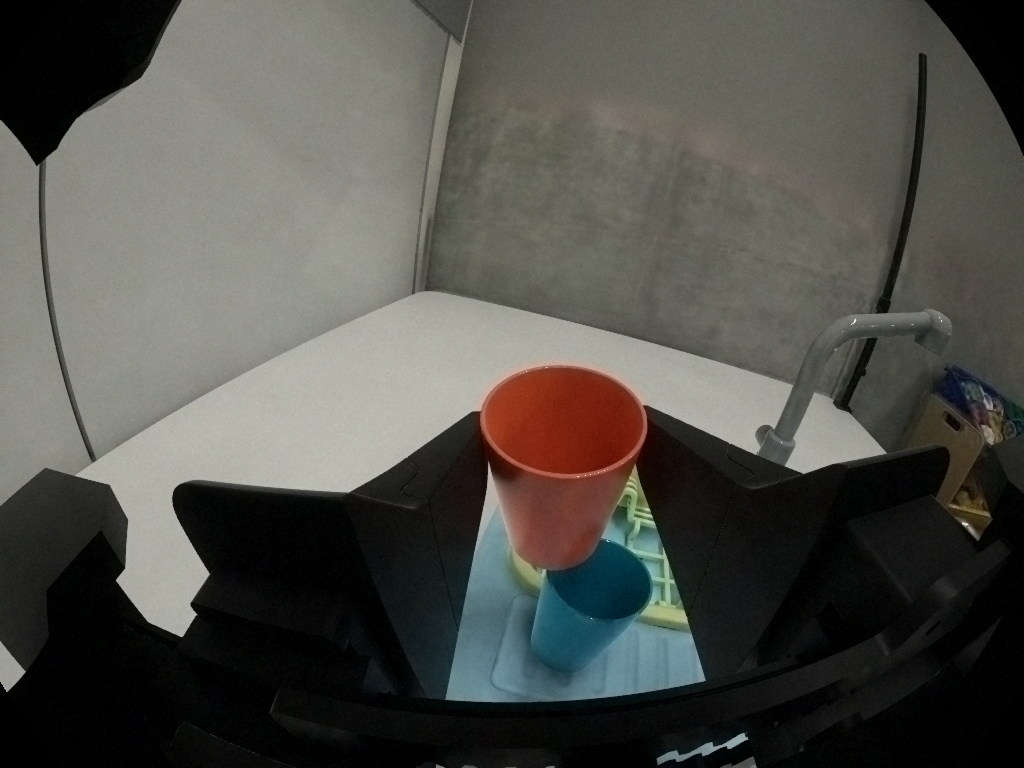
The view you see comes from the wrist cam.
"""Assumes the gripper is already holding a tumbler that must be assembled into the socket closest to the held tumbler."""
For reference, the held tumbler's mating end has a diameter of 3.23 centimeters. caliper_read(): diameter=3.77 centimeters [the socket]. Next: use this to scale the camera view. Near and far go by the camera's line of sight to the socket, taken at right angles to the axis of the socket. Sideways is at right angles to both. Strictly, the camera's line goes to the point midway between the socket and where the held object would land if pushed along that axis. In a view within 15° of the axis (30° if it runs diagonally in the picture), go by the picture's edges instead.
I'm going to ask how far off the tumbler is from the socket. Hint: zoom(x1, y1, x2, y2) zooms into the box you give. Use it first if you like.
zoom(380, 360, 710, 690)
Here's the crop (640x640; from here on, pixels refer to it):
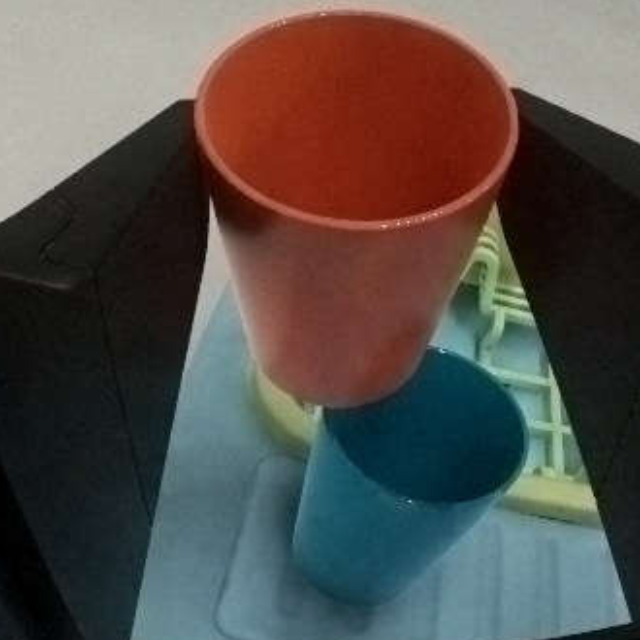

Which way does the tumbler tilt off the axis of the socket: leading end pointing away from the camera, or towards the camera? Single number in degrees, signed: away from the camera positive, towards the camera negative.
15

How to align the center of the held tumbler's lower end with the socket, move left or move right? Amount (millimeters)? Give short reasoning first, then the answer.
Leading end at [337, 331], socket at [429, 419]
Gap along the axis ≈ 16.7 mm
Pushed straight in, it lands at [316, 391]
Its miss has a component of 114.4 px left
Scale that way ≈ 5.31 px/mm
Offset = 114.4 / 5.31 = 21.5 mm
Final answer: right, 21.5 mm

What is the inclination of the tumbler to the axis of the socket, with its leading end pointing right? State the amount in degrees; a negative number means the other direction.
5

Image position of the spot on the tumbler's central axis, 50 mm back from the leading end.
[356, 119]

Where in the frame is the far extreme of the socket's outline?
[450, 354]

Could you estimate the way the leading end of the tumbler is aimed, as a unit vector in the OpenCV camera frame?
[0.03, 0.80, 0.60]

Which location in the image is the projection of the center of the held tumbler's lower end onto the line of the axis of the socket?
[457, 361]
